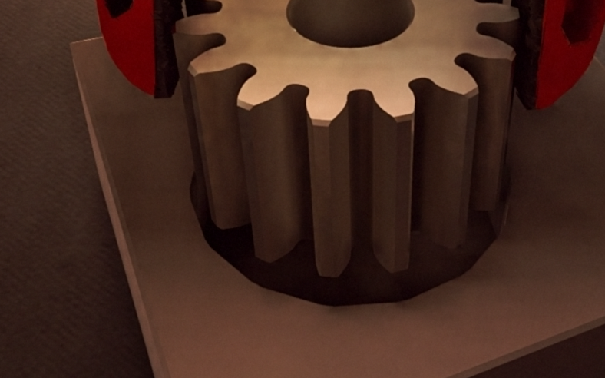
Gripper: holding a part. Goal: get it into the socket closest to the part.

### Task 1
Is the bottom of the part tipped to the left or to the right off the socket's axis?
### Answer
right

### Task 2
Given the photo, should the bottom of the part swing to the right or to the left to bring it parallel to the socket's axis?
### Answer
left

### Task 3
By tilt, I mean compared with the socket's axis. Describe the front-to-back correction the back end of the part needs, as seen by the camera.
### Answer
Leaning toward the camera

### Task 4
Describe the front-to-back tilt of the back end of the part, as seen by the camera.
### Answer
Leaning away from the camera

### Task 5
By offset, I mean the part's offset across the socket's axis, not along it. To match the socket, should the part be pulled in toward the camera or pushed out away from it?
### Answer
Pushed out

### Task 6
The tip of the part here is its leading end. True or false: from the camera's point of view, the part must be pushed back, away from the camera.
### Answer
True

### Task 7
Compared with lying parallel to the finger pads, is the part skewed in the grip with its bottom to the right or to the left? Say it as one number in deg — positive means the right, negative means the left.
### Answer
0

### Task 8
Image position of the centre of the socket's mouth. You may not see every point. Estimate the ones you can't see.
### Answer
(354, 174)

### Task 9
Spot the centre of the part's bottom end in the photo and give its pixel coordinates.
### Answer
(353, 159)

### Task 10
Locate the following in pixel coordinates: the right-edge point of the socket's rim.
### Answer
(511, 177)

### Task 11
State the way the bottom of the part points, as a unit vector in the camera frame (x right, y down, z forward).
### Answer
[-0.05, 0.78, 0.62]

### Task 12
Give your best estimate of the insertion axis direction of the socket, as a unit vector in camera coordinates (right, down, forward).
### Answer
[-0.09, 0.76, 0.64]

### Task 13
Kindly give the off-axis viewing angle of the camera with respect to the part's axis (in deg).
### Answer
47

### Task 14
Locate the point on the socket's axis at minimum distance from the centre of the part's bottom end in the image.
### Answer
(355, 148)

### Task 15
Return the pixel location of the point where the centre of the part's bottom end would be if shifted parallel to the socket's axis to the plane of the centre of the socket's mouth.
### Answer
(352, 185)
